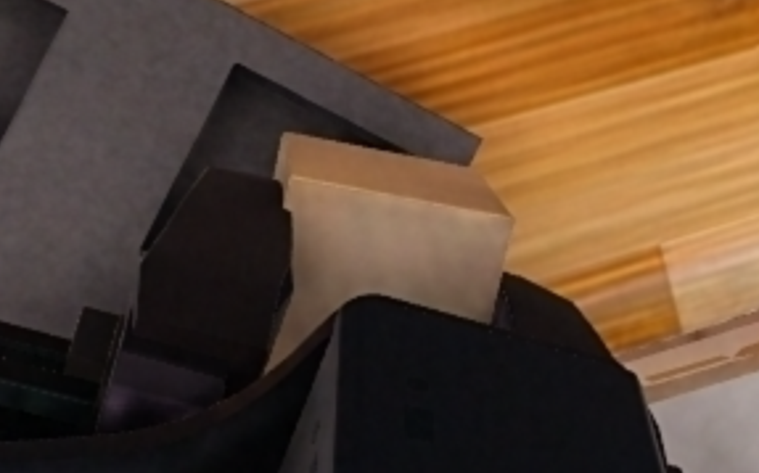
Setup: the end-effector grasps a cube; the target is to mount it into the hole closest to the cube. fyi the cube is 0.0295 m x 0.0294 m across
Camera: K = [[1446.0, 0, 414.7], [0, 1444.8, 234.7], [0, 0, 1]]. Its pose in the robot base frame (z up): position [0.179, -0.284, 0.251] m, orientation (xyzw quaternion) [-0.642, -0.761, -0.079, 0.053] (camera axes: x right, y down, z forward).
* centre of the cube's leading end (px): [361, 245]
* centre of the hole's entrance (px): [282, 206]
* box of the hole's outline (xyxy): [136, 61, 424, 348]
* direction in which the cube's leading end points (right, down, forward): [-0.12, -0.26, 0.96]
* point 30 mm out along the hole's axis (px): [303, 214]
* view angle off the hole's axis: 5.6°
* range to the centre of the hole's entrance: 22.0 cm
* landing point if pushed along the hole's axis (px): [353, 242]

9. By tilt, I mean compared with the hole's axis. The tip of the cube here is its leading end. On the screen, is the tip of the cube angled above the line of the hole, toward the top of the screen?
Yes

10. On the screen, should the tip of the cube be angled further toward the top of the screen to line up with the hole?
No

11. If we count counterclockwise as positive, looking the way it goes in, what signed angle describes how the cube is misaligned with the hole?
16.4°

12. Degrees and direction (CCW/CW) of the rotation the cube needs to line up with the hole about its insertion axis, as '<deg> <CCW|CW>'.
16.4 CW

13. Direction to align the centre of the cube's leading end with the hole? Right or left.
left

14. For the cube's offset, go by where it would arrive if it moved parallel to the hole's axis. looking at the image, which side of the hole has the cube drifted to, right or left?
right

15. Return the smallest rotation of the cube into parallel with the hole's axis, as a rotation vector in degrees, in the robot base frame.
[-1, -12, 0]

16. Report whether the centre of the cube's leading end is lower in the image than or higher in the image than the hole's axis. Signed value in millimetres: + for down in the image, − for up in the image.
5.6

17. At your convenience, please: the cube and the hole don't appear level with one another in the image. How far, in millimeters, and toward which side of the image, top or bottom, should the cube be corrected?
Toward the top, 5.6 mm

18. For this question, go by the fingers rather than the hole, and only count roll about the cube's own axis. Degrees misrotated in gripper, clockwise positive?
-6.0°

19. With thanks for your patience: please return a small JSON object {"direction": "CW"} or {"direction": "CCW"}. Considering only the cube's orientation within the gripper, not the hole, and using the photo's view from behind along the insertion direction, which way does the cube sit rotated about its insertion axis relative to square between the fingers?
{"direction": "CCW"}

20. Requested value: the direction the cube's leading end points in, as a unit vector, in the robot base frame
[-0.21, 0.03, -0.98]

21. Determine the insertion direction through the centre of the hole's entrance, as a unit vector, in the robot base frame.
[0.00, 0.00, -1.00]

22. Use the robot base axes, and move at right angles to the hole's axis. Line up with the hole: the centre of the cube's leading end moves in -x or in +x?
-x

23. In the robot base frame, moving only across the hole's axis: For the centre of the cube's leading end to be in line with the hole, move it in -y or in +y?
-y
